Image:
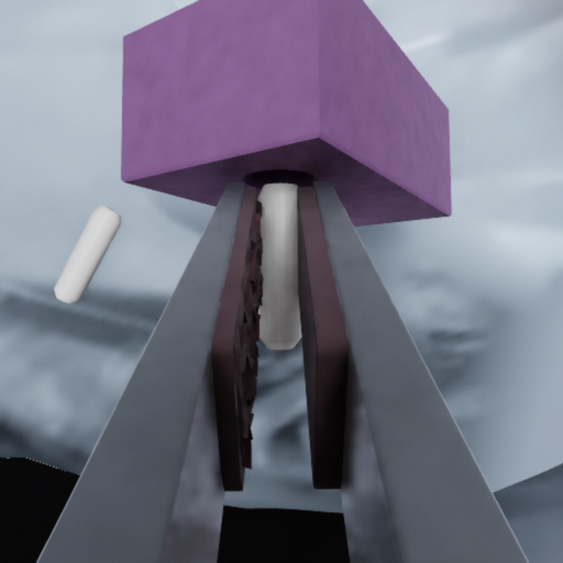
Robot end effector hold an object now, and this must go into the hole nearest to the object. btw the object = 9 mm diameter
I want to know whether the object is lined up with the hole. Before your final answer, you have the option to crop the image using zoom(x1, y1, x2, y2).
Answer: zoom(170, 90, 430, 350)
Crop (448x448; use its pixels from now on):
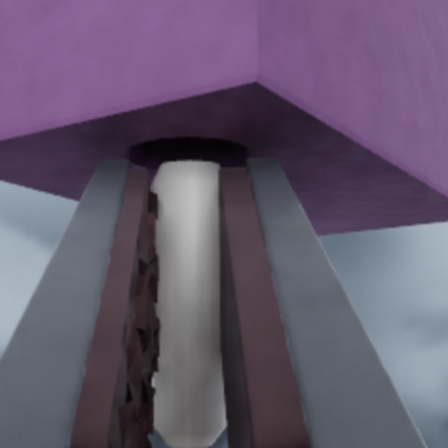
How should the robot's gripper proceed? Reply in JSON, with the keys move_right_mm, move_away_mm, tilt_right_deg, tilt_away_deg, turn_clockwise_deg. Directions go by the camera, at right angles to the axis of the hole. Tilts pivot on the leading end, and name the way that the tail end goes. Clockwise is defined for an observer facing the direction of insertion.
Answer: {"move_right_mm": -0.2, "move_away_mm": 0.0, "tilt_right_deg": 0, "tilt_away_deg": -7, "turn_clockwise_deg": 0}
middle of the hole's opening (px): (188, 155)
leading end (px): (190, 160)
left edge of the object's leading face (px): (156, 160)
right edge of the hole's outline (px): (253, 155)
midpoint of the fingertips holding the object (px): (189, 248)
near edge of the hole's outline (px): (188, 136)
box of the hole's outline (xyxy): [123, 136, 253, 172]
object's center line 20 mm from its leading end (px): (189, 335)
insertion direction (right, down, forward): [-0.01, -1.00, 0.06]
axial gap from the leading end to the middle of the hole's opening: 0.6 mm
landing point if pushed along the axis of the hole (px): (190, 155)
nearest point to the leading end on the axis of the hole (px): (188, 160)
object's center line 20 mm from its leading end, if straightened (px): (191, 335)
